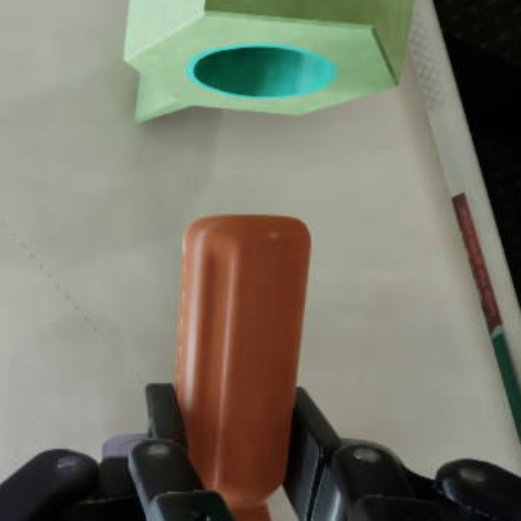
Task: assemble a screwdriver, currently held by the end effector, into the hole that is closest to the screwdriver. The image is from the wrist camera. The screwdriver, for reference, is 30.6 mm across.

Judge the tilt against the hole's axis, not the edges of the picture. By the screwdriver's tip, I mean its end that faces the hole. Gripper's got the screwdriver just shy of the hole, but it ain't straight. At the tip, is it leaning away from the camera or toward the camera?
Toward
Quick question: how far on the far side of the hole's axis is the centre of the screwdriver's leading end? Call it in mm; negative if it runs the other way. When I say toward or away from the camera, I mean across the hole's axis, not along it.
-5
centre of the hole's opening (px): (259, 74)
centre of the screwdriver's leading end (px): (247, 218)
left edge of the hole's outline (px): (192, 71)
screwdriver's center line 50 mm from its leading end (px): (231, 420)
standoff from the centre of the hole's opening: 34 mm
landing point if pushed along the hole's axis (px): (269, 66)
